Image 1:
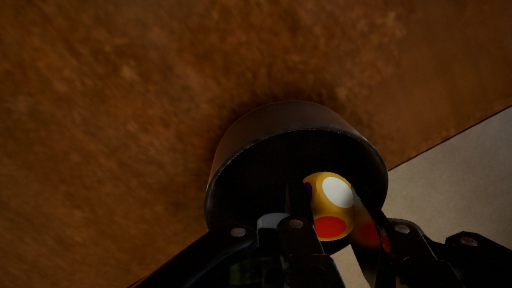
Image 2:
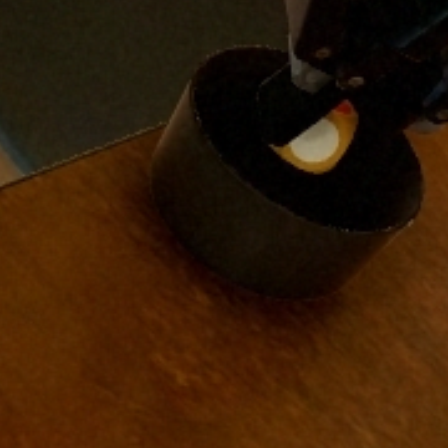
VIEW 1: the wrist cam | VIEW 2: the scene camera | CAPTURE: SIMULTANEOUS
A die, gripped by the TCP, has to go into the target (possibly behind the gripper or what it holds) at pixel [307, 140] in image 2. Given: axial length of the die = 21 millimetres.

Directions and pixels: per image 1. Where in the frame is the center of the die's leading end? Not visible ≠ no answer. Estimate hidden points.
[322, 186]
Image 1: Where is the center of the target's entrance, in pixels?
[297, 203]
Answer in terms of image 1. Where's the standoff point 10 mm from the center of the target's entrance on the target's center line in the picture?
[301, 218]
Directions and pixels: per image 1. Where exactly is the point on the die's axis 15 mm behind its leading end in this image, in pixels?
[326, 214]
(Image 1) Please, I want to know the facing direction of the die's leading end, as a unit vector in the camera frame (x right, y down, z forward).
[0.03, -0.69, 0.73]
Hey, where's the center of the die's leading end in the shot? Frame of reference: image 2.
[293, 154]
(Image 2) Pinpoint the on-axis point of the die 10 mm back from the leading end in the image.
[310, 128]
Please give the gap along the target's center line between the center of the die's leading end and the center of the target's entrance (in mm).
2 mm
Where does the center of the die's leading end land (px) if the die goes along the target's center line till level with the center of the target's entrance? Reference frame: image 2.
[289, 159]
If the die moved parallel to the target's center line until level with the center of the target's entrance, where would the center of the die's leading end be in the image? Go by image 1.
[321, 183]
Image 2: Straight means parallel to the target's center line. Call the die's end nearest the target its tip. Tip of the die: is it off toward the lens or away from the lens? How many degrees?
Toward the lens, 13.8°
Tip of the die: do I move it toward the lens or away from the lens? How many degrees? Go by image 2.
Away from the lens, 13.8°
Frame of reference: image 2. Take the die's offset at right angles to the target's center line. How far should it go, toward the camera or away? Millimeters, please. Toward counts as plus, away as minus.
-15 mm
